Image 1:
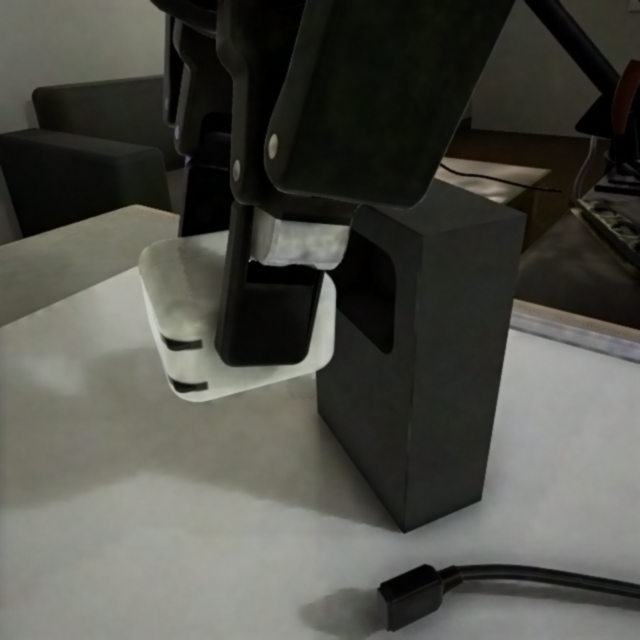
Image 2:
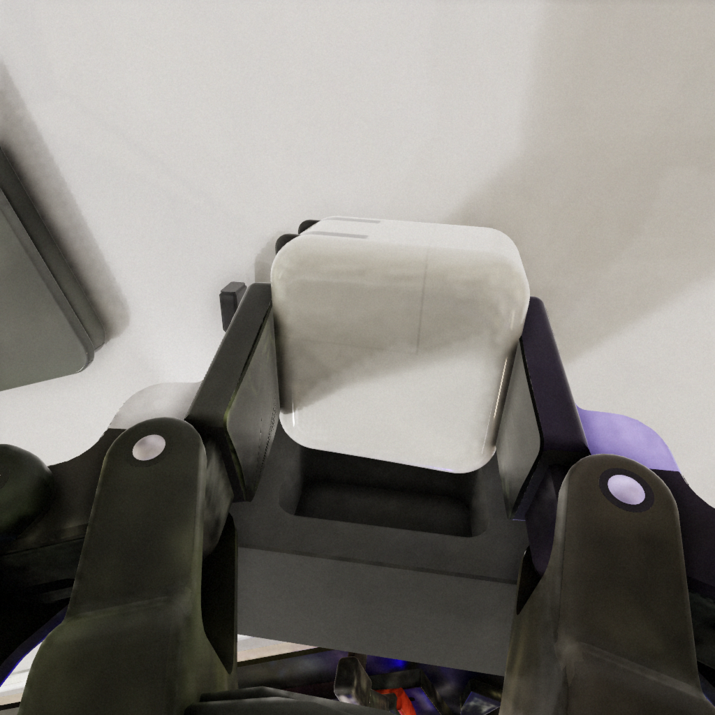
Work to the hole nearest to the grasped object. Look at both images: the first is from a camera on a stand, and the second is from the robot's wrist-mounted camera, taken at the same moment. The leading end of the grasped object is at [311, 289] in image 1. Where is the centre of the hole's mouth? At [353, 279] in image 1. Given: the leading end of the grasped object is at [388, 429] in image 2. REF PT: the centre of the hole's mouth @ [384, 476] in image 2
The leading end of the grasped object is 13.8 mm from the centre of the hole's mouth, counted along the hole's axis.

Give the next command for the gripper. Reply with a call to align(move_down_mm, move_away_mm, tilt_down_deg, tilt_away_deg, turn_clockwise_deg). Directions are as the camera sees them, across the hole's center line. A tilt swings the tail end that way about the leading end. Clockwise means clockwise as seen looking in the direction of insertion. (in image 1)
align(-0.1, -0.2, 1, 0, -5)
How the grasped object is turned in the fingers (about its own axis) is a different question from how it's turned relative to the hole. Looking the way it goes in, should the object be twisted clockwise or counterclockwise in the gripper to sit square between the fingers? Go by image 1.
It should be twisted counterclockwise in the gripper.
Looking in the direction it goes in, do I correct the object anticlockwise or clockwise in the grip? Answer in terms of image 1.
anticlockwise
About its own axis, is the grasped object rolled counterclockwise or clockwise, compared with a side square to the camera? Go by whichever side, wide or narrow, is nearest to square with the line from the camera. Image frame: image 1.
clockwise
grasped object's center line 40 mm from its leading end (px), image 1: [172, 318]
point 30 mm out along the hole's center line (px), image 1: [258, 300]
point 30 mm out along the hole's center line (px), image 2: [392, 368]
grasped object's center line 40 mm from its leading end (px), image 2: [402, 259]
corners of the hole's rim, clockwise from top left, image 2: [304, 427], [478, 446], [492, 540], [270, 512]
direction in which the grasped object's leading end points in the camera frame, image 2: [-0.03, 0.88, 0.48]
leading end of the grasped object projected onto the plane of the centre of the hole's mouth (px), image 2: [385, 475]
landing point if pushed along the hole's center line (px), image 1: [353, 279]
